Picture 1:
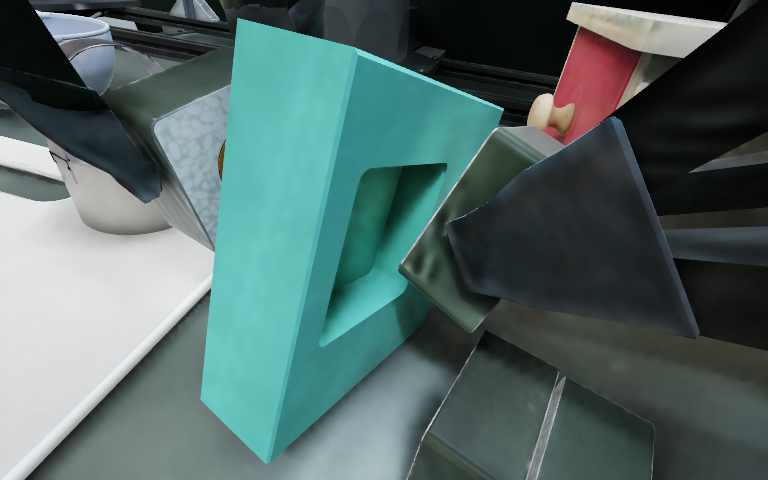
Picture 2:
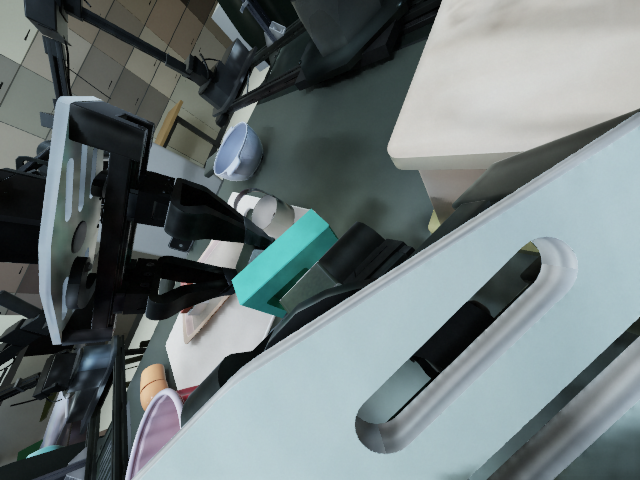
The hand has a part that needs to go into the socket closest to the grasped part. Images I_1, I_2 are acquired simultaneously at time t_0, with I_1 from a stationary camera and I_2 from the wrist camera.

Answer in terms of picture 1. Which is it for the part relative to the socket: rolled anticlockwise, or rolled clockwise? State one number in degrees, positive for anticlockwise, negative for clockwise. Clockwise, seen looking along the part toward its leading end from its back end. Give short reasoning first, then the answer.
Across its leading end, its midline runs from (426, 249) to (510, 123)
Matched to the socket, that would run from (424, 250) to (510, 123)
So it's rolled about 3° anticlockwise
Answer: +3
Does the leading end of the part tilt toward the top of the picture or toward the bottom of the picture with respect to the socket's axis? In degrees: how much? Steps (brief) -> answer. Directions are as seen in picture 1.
Leading end at (463, 193)
10 mm back along its center line: (498, 217)
If it were straight, that would be at (502, 208)
The difference has a component of 9.5 px toward the bottom of the picture
At about 4.39 px/mm, that's 9.5 / 4.39 = 2.2 mm
Its back end leans asin(2.2 / 10) = 13° that way, so its leading end points toward the top of the picture
Answer: up, 13 degrees
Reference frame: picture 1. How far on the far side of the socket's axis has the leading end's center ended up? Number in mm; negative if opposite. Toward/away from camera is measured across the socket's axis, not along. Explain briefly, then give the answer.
Picture 1: leading end at (463, 193), socket at (390, 247)
Picture 2: leading end at (307, 282), socket at (299, 292)
Let g be the gap along the axis, d the offset away from picture 1's camera, and s the offset downward in picture 1
s ≈ -18.8 mm
In picture 1 it looks 9.8 mm out along the axis: 0.92 g + 0.39 d + 0.05 s = 9.8
In picture 2 it looks 8.7 mm across the axis (right is positive): 1.0 d - 0.05 s = 8.7
Solving: g = 8.4 mm, d = 7.8 mm
Answer: +7.8
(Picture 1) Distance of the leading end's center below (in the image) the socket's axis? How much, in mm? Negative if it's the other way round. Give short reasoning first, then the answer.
Leading end at (463, 193), socket at (390, 247)
Gap along the axis ≈ 8.3 mm
Pushed straight in, it lands at (433, 181)
Its miss has a component of 78.0 px toward the top of the picture
Scale that way ≈ 4.14 px/mm
Offset = 78.0 / 4.14 = 18.8 mm
Answer: -18.8
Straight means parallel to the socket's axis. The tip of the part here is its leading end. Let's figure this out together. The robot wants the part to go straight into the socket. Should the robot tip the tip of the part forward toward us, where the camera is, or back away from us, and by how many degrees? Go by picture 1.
Back away from us, 7 degrees.
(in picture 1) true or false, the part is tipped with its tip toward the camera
true
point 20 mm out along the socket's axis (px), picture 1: (466, 286)
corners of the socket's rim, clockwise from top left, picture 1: (362, 167), (449, 162), (405, 291), (316, 351)
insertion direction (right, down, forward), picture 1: [-0.81, -0.41, 0.41]
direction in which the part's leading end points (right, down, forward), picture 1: [-0.75, -0.61, 0.26]
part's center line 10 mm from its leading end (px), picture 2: (315, 292)
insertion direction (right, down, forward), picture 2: [-0.53, -0.56, 0.64]
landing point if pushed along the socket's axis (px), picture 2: (301, 274)
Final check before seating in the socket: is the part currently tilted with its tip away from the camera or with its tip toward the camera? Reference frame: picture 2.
It is tilted with its tip 13° toward the camera.
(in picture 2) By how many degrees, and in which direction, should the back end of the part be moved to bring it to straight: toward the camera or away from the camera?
13°, toward the camera
